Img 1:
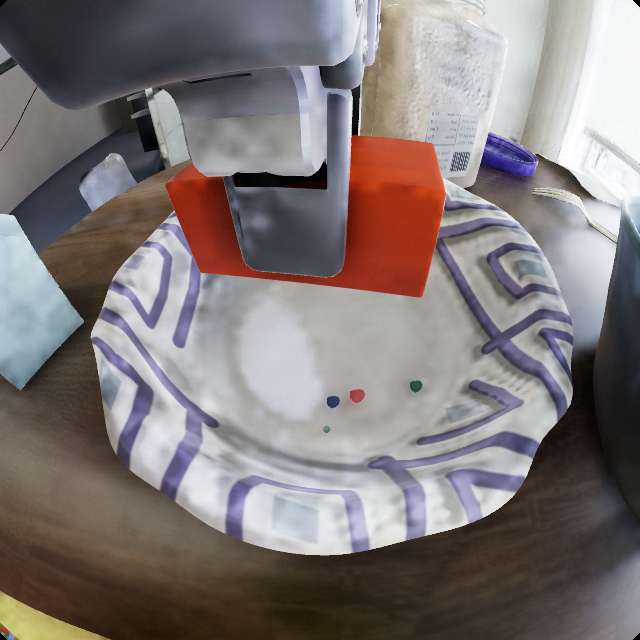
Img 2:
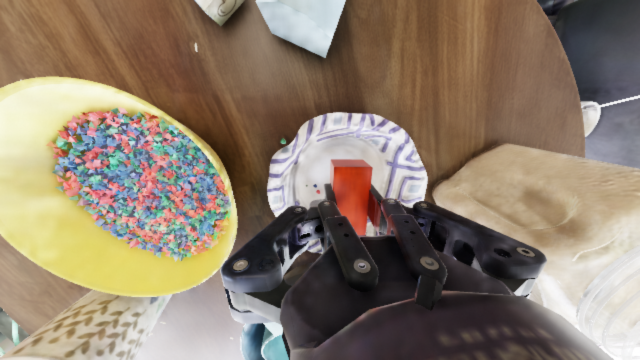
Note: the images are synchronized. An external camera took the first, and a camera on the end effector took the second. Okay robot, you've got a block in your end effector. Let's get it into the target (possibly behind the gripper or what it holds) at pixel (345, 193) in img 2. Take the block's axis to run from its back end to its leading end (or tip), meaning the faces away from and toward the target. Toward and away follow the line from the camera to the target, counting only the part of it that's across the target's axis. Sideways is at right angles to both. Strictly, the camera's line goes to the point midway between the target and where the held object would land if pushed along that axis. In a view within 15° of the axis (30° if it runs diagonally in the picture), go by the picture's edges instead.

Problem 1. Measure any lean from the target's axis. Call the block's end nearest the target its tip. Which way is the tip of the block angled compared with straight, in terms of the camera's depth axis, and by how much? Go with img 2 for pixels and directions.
Away from the camera, 3°

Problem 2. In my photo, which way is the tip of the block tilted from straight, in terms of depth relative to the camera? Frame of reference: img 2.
Away from the camera

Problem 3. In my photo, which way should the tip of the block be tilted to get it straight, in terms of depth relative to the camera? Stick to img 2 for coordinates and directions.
Toward the camera

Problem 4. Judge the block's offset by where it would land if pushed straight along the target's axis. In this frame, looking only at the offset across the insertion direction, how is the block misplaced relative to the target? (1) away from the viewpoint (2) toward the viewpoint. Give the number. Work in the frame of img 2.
2
